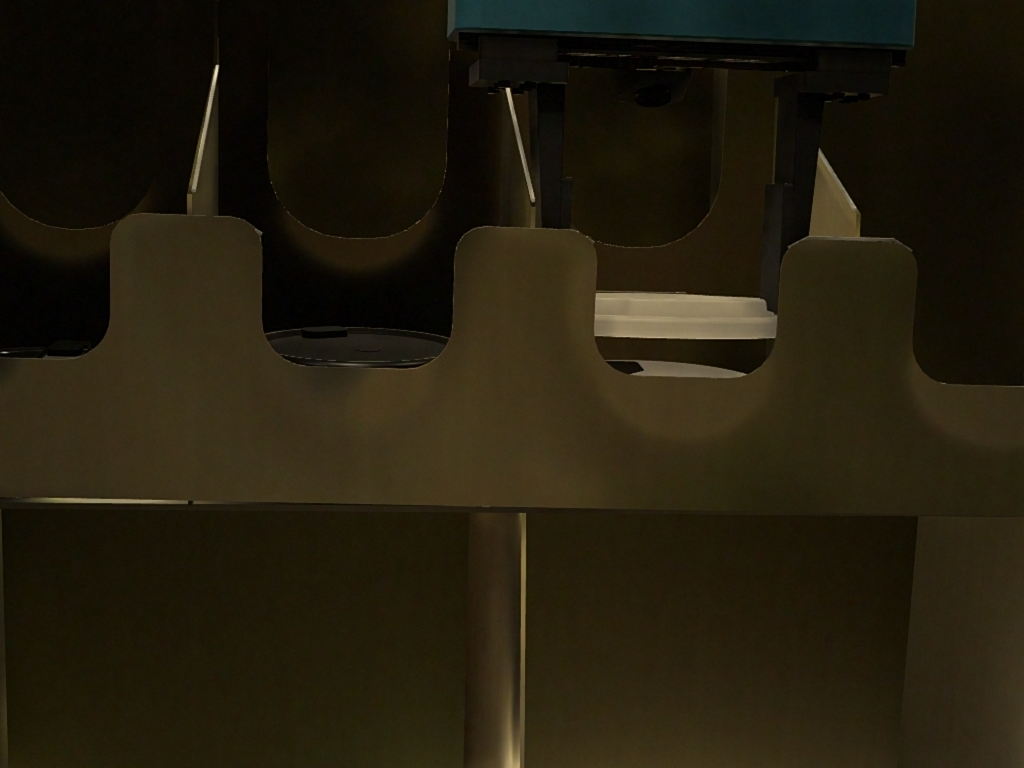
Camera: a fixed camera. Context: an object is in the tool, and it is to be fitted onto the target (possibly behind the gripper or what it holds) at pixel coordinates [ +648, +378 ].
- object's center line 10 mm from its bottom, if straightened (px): [653, 302]
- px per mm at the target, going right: 3.0
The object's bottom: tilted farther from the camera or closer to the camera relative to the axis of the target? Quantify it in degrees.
closer, 6.4°
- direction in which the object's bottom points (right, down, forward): [-0.02, 1.00, 0.07]
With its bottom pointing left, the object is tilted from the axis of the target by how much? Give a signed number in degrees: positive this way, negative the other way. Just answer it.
-1.4
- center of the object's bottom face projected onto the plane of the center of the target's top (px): [648, 380]
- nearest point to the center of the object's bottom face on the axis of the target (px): [650, 330]
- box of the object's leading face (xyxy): [515, 326, 787, 339]
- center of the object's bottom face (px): [651, 332]
